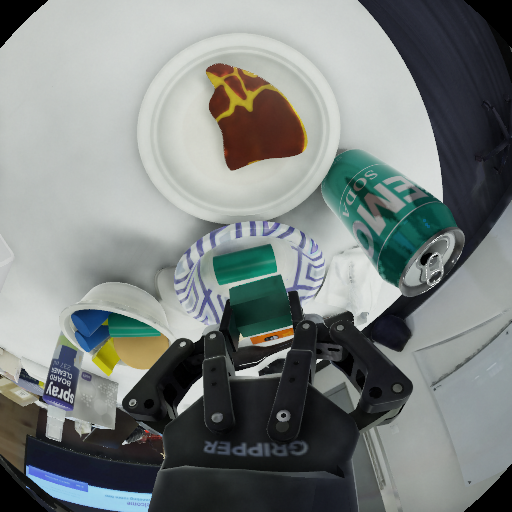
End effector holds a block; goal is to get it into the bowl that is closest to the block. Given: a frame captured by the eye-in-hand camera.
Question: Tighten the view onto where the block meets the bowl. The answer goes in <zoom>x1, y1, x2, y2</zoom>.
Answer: <zoom>120, 90, 380, 350</zoom>
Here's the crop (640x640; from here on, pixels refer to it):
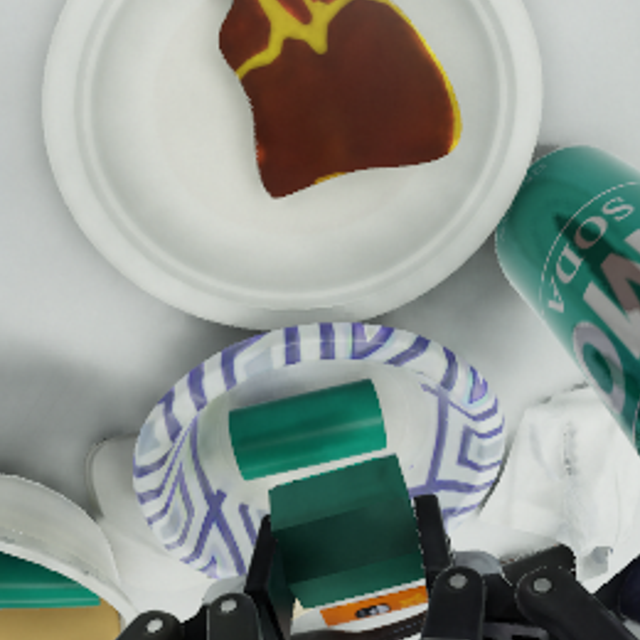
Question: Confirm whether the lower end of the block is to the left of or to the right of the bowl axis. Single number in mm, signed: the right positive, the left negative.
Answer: 5.5
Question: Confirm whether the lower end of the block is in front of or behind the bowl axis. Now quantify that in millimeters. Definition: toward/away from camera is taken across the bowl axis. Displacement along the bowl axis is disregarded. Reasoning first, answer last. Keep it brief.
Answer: Leading end at [341, 483], bowl at [327, 490]
Gap along the axis ≈ 22.3 mm
Pushed straight in, it lands at [331, 438]
Its miss has a component of 50.7 px toward the viewer
Scale that way ≈ 1.78 px/mm
Offset = 50.7 / 1.78 = 28.5 mm
So: 28.5 mm in front
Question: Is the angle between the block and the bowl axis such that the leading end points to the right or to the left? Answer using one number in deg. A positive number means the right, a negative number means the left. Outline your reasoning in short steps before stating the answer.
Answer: Leading end at [341, 483]
30 mm back along its center line: [356, 557]
If it were straight, that would be at [357, 557]
The difference has a component of 1.7 px to the left
At about 3.34 px/mm, that's 1.7 / 3.34 = 0.5 mm
Its rear end leans asin(0.5 / 30) = 1° that way, so its leading end points to the right
So: 1
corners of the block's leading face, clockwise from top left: [275, 481], [394, 448], [403, 485], [293, 515]
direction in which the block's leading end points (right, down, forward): [-0.14, -0.64, 0.75]
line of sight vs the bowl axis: 50°
